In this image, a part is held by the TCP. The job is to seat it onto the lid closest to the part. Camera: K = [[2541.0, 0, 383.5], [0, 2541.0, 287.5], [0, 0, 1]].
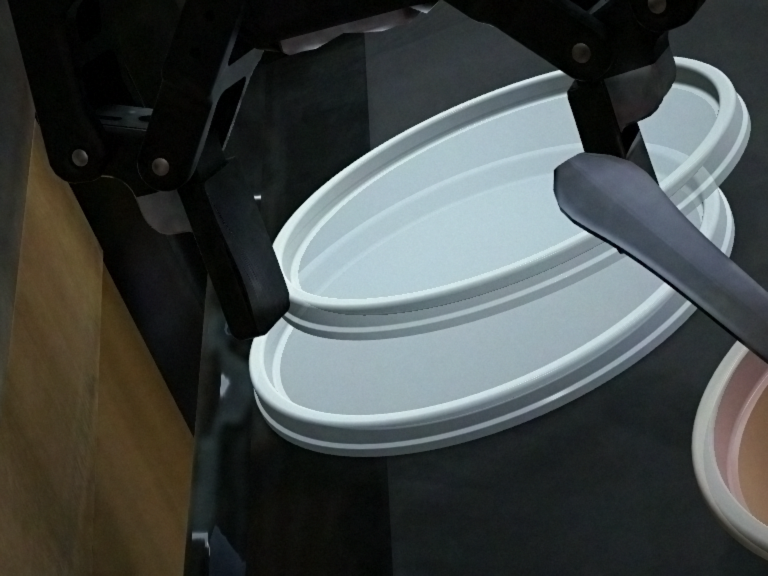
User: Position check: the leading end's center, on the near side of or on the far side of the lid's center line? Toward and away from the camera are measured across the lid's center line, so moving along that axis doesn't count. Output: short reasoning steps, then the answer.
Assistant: Leading end at [508, 203], lid at [478, 272]
Gap along the axis ≈ 8.3 mm
Pushed straight on, it lands at [520, 232]
Its miss has a component of 20.0 px to the far side
Scale that way ≈ 1.81 px/mm
Offset = 20.0 / 1.81 = 11.0 mm
=> far side

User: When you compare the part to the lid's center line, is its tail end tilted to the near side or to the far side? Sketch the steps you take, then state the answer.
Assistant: Leading end at [508, 203]
10 mm back along its center line: [492, 167]
If it were straight, that would be at [493, 168]
The difference has a component of 1.1 px to the far side
At about 1.7 px/mm, that's 1.1 / 1.7 = 0.6 mm
Its tail end leans asin(0.6 / 10) = 3° that way, so its leading end points to the near side
=> far side

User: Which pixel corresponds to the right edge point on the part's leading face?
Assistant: [743, 103]

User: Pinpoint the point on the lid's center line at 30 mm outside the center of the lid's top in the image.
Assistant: [431, 165]

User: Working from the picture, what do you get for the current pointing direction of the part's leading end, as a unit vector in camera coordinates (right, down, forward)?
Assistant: [0.38, 0.85, 0.37]

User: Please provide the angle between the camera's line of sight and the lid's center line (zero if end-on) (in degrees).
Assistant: 64 deg

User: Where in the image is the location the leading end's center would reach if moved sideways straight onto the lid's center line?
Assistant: [465, 243]
